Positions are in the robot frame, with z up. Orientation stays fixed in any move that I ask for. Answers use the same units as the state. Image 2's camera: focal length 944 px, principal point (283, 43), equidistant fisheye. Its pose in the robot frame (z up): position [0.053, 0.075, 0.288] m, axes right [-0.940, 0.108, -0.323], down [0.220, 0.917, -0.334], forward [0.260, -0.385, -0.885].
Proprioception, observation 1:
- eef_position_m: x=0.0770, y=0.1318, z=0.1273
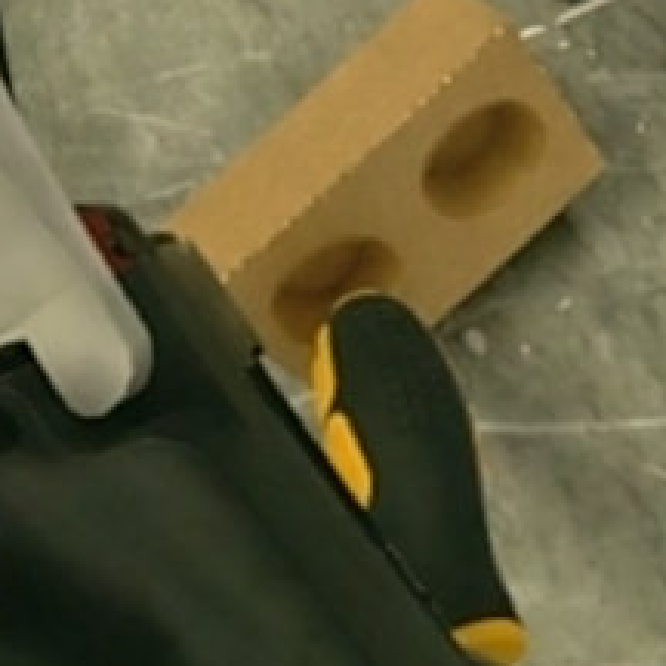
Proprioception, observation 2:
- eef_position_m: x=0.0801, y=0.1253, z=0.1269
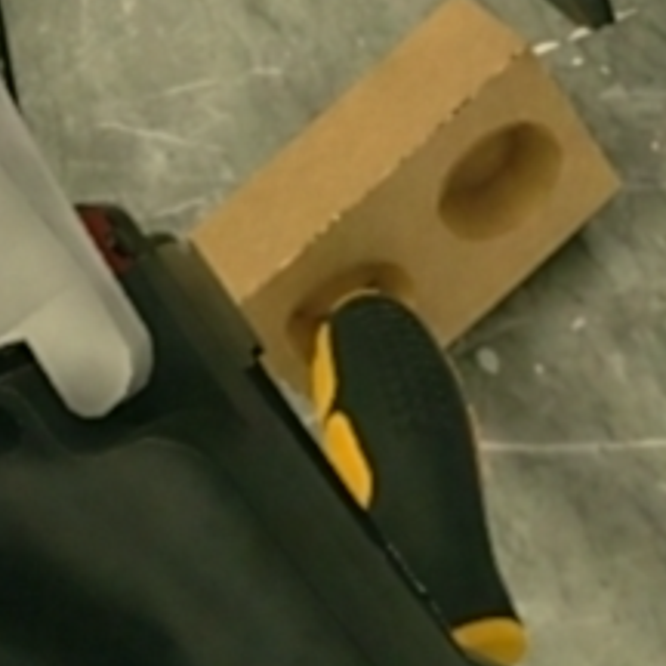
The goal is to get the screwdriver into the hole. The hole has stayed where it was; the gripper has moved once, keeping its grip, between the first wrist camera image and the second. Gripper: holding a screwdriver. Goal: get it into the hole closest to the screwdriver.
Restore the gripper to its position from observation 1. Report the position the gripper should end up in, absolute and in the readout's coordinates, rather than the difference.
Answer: x=0.0770, y=0.1318, z=0.1273
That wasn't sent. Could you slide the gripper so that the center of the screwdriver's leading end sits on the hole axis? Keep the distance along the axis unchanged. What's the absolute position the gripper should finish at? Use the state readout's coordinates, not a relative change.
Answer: x=0.0817, y=0.1273, z=0.1255
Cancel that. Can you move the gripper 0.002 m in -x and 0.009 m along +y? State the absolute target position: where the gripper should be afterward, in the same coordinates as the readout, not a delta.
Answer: x=0.0781, y=0.1343, z=0.1269
